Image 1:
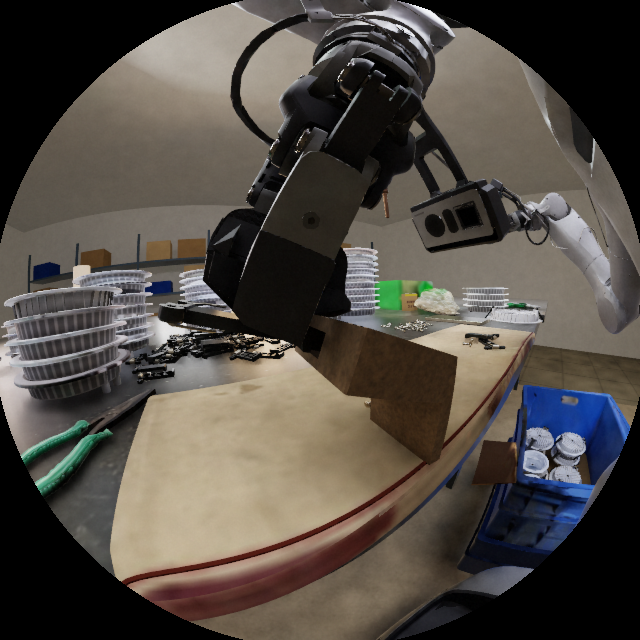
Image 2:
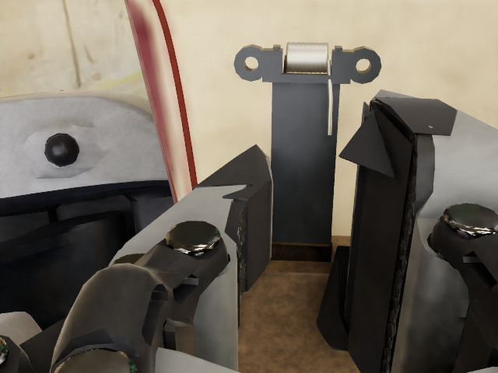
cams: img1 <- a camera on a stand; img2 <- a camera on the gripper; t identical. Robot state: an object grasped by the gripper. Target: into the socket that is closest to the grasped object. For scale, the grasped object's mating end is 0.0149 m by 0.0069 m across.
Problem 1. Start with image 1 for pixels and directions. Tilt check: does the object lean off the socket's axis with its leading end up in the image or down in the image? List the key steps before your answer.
Leading end at (306, 338)
30 mm back along its center line: (221, 323)
If it were straight, that would be at (223, 315)
The difference has a component of 8.3 px down in the image
At about 3.05 px/mm, that's 8.3 / 3.05 = 2.7 mm
Its tail end leans asin(2.7 / 30) = 5° that way, so its leading end points up in the image
Answer: Up

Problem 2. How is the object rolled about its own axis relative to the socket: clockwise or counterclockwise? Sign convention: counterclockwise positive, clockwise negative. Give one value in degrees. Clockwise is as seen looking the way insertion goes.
-1

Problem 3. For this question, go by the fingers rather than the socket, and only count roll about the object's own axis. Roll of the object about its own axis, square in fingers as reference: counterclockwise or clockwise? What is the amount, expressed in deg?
Clockwise, 1°

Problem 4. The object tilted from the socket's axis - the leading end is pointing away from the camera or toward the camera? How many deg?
Toward, 1°
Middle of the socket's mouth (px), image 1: (313, 340)
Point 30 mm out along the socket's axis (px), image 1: (230, 318)
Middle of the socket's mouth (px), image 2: (298, 251)
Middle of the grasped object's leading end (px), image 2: (300, 242)
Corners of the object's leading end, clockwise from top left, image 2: (271, 234), (329, 237), (330, 250), (269, 247)
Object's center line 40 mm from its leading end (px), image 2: (306, 82)
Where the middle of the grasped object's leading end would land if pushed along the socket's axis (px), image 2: (299, 251)
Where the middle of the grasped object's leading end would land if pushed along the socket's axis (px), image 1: (313, 340)

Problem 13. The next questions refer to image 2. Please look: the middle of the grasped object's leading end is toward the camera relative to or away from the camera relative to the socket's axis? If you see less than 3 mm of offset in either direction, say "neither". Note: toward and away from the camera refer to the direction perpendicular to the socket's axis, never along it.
neither
